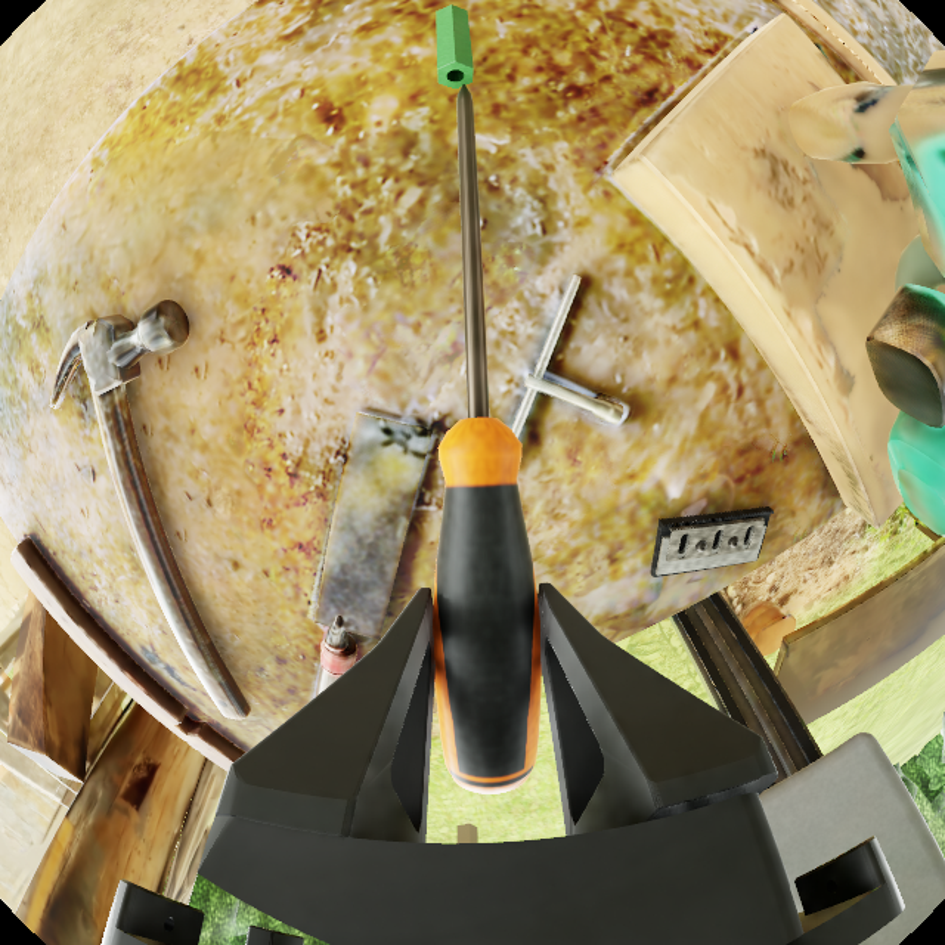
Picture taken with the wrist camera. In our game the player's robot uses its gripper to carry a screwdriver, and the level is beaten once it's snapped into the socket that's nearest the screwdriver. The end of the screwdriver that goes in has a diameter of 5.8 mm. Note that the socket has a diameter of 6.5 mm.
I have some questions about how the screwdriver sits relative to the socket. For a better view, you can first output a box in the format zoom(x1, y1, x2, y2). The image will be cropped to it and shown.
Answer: zoom(390, 10, 540, 160)
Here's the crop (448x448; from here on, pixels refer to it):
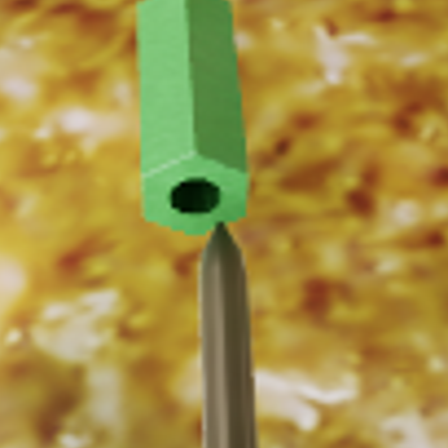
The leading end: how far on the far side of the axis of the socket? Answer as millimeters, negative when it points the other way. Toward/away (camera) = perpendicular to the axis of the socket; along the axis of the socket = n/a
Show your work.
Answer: Leading end at [220, 224], socket at [195, 196]
Gap along the axis ≈ 1.3 mm
Pushed straight in, it lands at [219, 218]
Its miss has a component of 22.7 px away from the camera
Scale that way ≈ 5.67 px/mm
Offset = 22.7 / 5.67 = 4.0 mm
Final answer: 4.0
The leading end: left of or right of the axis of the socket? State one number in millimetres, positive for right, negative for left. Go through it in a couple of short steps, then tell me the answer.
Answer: Leading end at [220, 224], socket at [195, 196]
Gap along the axis ≈ 1.3 mm
Pushed straight in, it lands at [219, 218]
Its miss has a component of 23.2 px right
Scale that way ≈ 8.34 px/mm
Offset = 23.2 / 8.34 = 2.8 mm
Final answer: 2.8
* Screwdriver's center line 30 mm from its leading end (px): [228, 384]
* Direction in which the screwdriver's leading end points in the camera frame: [-0.04, -1.00, -0.01]
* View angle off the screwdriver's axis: 40 degrees
